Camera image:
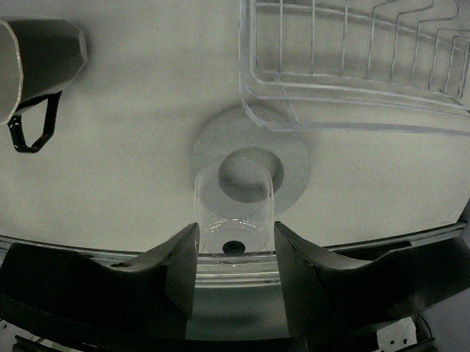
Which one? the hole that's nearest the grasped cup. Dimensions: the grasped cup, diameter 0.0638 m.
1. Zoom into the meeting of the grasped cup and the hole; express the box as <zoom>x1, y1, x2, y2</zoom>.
<zoom>80, 70, 300, 290</zoom>
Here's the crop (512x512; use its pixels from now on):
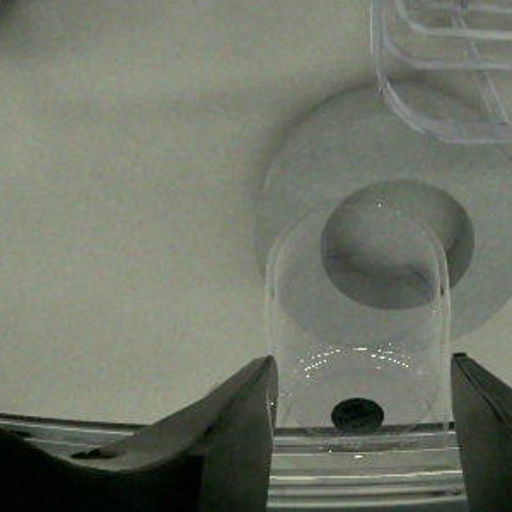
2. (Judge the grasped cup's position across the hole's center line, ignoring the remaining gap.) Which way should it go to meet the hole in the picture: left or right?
Right
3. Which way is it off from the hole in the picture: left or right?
Left
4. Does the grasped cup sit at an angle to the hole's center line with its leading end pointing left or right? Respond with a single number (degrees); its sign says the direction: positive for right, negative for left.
0
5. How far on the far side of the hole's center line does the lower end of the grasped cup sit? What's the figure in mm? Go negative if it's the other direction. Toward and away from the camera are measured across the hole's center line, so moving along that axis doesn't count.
-13
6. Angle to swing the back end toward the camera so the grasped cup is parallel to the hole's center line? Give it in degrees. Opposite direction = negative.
-4
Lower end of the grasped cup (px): (357, 278)
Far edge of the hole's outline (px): (402, 309)
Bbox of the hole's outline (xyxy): [319, 179, 474, 310]
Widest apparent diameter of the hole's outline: 155 px
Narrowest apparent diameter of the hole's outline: 130 px
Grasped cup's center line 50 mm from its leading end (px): (358, 373)
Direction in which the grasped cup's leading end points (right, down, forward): [-0.01, -0.48, 0.88]
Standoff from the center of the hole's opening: 36 mm
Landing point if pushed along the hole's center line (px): (355, 227)
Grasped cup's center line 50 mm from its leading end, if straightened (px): (361, 382)
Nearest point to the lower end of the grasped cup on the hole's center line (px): (406, 302)
